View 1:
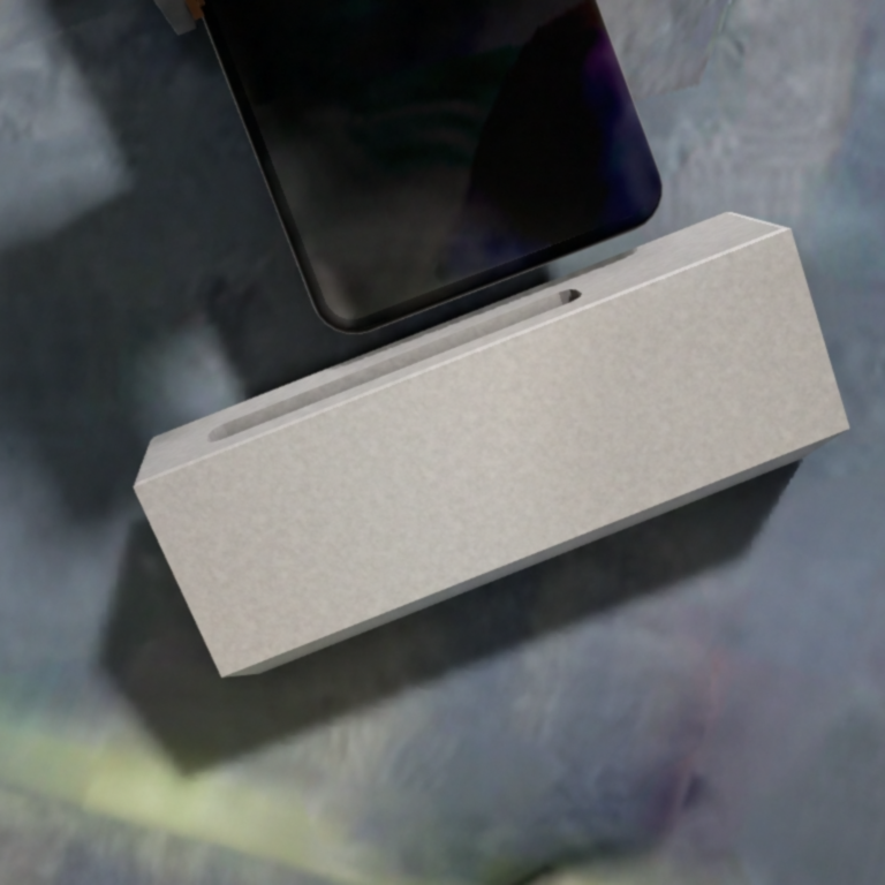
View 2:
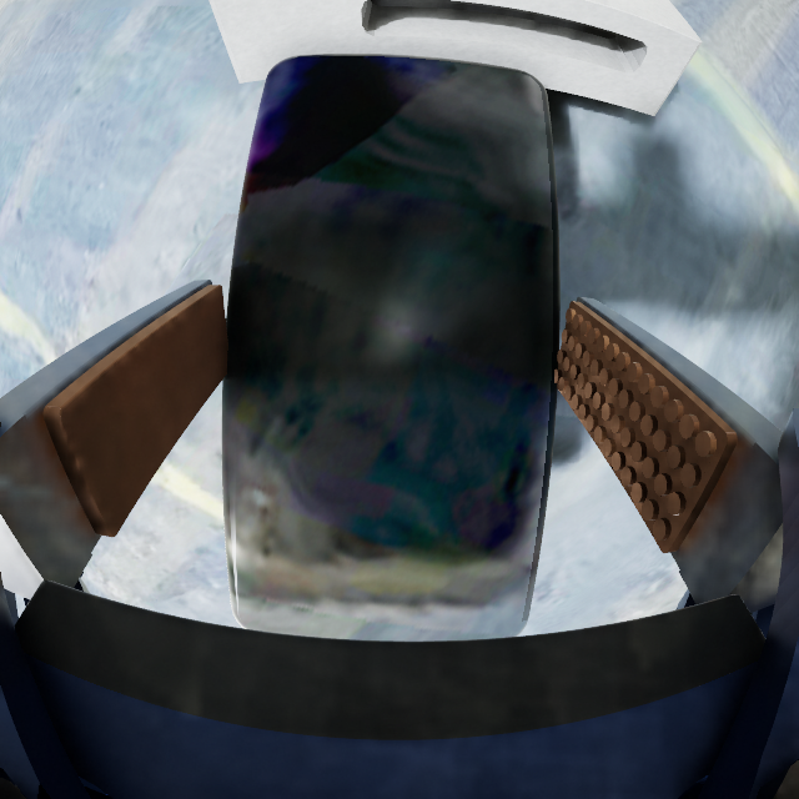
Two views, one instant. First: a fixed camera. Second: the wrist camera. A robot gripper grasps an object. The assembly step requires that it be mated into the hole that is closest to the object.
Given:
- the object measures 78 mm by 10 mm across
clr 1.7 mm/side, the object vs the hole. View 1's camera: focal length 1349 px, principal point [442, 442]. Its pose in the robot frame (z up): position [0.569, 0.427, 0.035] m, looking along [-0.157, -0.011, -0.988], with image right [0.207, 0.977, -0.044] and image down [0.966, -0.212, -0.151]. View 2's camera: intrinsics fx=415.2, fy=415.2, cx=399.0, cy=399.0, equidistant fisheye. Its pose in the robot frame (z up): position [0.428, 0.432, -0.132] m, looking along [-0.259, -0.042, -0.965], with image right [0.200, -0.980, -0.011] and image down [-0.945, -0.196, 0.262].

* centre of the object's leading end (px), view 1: [500, 281]
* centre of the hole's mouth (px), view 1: [393, 364]
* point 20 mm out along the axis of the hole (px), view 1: [357, 272]
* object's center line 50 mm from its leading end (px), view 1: [417, 57]
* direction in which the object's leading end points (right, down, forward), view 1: [0.35, 0.93, 0.06]
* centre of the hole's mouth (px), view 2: [512, 27]
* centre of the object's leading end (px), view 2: [408, 62]
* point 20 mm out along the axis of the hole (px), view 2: [523, 64]
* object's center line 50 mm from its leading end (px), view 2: [399, 212]
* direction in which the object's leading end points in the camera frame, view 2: [0.05, -1.00, -0.05]
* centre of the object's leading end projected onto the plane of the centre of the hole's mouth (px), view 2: [409, 53]
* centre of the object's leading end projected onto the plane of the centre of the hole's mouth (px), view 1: [509, 305]
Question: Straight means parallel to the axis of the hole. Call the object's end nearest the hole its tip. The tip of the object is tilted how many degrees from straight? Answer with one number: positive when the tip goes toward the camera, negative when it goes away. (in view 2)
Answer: +12°
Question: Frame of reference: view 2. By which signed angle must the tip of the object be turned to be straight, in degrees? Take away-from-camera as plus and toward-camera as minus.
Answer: +12°
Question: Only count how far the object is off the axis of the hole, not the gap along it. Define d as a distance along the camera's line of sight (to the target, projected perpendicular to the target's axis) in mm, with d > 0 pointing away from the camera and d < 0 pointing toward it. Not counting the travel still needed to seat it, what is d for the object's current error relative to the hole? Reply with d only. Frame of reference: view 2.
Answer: 7.3
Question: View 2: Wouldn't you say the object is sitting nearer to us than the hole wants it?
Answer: No
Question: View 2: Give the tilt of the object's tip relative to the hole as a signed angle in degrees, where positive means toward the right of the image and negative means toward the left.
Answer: +3°
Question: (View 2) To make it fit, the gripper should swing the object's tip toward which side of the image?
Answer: Left
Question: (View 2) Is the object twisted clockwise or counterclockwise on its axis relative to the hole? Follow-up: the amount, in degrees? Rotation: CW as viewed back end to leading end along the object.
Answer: clockwise, 2 degrees
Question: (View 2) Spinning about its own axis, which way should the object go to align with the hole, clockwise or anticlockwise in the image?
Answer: It should go anticlockwise.
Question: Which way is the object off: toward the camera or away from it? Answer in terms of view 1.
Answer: Away from the camera, 14.2 mm.
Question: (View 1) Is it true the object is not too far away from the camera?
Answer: No
